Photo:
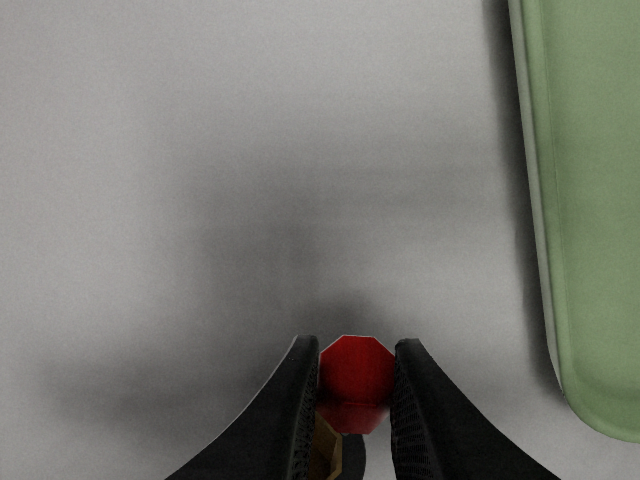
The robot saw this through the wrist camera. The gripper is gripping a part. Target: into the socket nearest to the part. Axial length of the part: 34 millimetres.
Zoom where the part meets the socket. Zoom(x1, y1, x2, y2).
zoom(200, 230, 450, 480)
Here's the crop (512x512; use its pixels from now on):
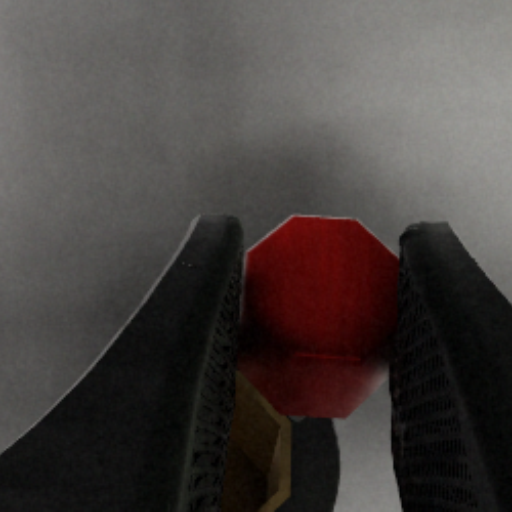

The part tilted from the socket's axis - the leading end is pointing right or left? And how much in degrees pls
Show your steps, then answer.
Leading end at (296, 413)
30 mm back along its center line: (321, 302)
If it were straight, that would be at (326, 300)
The difference has a component of 4.7 px left
At about 9.45 px/mm, that's 4.7 / 9.45 = 0.5 mm
Its rear end leans asin(0.5 / 30) = 1° that way, so its leading end points right
=> right, 1°

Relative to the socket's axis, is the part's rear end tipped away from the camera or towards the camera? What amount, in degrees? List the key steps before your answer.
If it were straight, the part would be seen about 23° from end-on
It's seen about 22° from end-on
Its rear end leans 23 - 22 = 1° towards the camera, so its leading end points away from the camera
=> towards, 1°

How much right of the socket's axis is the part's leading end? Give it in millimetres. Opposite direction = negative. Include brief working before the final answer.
Leading end at (296, 413), socket at (204, 451)
Gap along the axis ≈ 14.5 mm
Pushed straight in, it lands at (285, 456)
Its miss has a component of 80.6 px right
Scale that way ≈ 7.32 px/mm
Offset = 80.6 / 7.32 = 11.0 mm
=> 11.0

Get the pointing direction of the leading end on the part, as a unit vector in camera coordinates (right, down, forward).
[-0.05, 0.67, 0.74]
